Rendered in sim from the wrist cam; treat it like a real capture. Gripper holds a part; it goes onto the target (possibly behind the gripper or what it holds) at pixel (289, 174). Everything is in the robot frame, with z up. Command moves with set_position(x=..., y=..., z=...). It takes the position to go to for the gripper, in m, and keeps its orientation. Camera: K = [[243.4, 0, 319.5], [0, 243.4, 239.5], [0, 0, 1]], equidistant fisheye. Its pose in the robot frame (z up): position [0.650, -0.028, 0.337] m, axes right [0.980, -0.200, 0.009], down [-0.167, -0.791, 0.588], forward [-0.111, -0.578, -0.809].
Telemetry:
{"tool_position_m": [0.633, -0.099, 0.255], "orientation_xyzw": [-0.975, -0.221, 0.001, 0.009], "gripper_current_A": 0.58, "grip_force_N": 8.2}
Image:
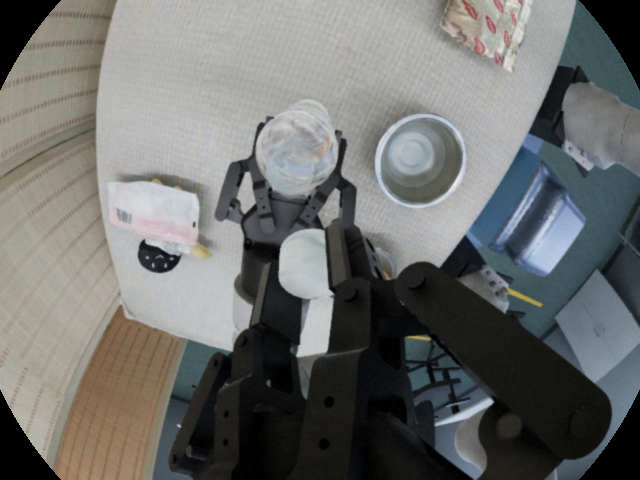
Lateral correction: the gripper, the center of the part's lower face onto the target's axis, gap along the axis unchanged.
set_position(x=0.627, y=-0.069, z=0.255)
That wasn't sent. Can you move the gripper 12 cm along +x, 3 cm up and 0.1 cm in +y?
set_position(x=0.753, y=-0.098, z=0.285)
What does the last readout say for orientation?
[-0.975, -0.221, 0.001, 0.009]
